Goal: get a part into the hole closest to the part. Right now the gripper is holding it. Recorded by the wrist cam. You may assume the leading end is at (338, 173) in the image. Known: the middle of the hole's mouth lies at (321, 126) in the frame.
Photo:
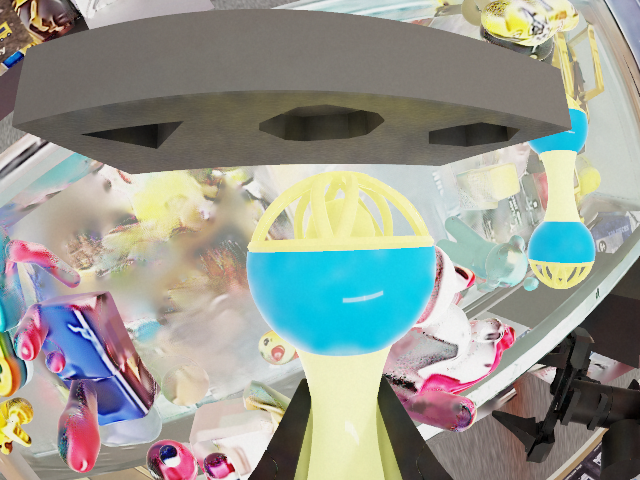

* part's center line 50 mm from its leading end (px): (342, 318)
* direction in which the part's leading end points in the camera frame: [-0.03, -1.00, 0.01]
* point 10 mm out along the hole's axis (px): (322, 149)
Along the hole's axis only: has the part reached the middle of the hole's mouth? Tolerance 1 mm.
no
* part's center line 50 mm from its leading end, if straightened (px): (344, 315)
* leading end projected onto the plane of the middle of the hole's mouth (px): (334, 110)
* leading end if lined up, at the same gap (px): (324, 180)
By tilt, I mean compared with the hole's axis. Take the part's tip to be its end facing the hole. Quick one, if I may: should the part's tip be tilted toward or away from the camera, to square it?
Toward
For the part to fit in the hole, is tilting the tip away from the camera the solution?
No
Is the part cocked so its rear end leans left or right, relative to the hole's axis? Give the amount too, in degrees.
left, 1°
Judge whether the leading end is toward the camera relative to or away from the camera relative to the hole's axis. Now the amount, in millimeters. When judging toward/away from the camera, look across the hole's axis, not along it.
toward, 18.5 mm
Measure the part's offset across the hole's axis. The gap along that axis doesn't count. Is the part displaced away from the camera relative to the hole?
No
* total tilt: 4°
